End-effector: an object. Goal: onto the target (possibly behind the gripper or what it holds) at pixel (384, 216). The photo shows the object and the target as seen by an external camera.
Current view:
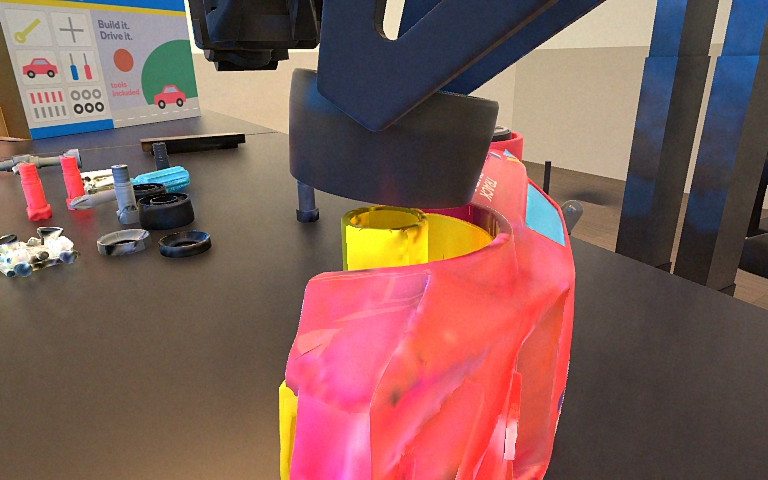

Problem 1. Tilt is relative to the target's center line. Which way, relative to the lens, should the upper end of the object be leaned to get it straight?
Toward the lens
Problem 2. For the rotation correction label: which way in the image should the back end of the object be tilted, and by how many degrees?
Left, 10.1°
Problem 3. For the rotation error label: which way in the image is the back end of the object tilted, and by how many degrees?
Right, 10.1°
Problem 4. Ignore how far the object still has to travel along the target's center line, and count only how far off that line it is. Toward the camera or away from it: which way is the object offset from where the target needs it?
Away
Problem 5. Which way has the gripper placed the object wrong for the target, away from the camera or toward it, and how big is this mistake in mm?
Away from the camera, 8.6 mm.
